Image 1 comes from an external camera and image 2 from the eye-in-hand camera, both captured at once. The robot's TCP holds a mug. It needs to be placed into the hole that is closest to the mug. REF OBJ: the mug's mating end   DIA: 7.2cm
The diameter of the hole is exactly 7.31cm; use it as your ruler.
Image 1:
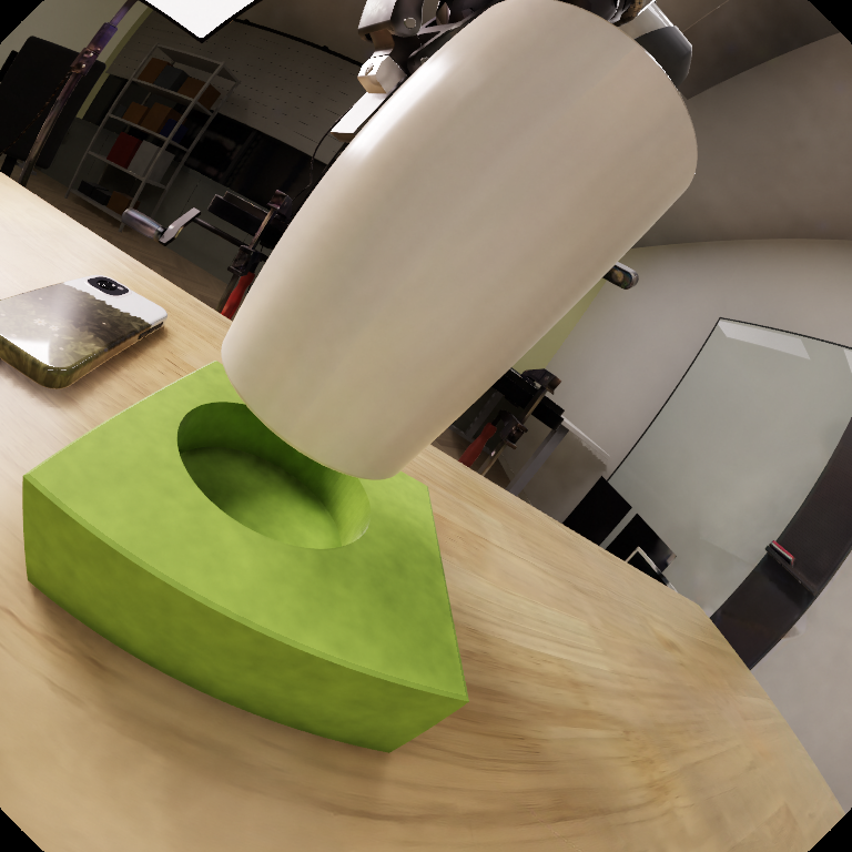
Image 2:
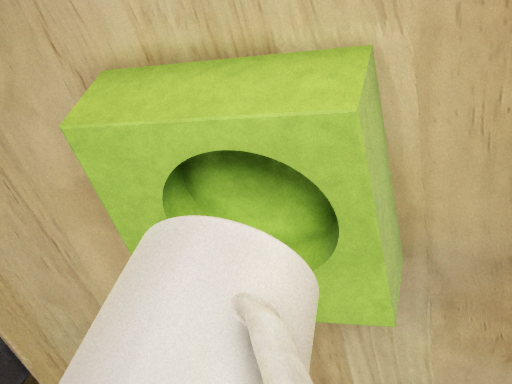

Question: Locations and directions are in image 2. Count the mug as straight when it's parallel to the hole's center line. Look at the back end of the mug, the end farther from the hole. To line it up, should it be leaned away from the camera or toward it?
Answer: Toward it
